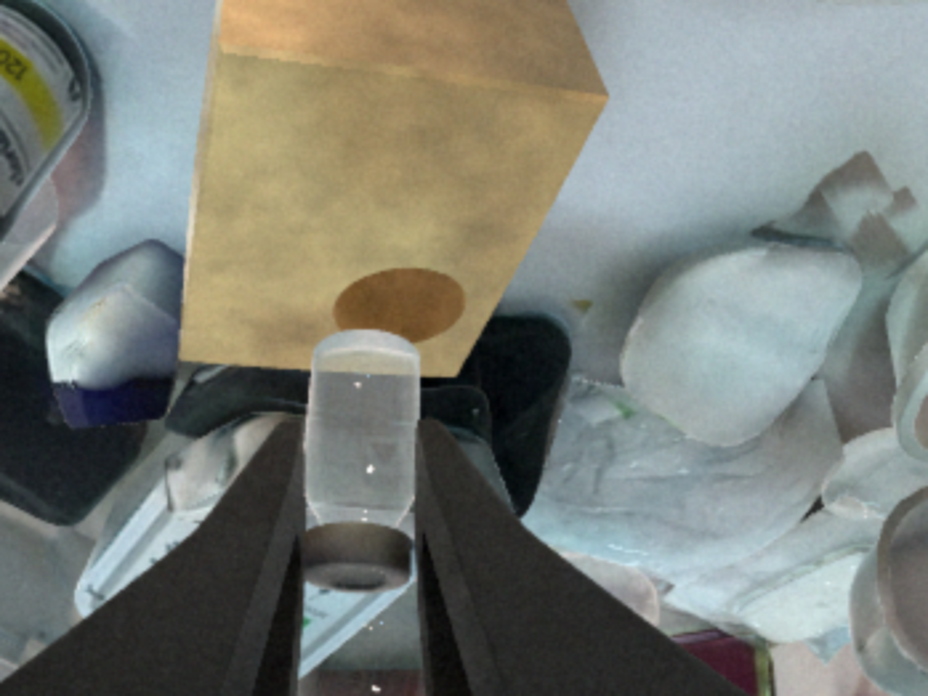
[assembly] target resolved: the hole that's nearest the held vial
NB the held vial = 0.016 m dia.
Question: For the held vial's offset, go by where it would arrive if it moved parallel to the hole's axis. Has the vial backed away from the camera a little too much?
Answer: No

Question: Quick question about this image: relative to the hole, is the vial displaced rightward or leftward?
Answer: It's displaced leftward.

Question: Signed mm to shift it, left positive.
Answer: -6 mm

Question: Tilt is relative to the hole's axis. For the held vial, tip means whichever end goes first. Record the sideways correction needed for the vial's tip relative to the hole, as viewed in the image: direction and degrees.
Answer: Left, 7°

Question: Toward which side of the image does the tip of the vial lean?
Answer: Right

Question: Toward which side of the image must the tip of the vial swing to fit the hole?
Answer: Left
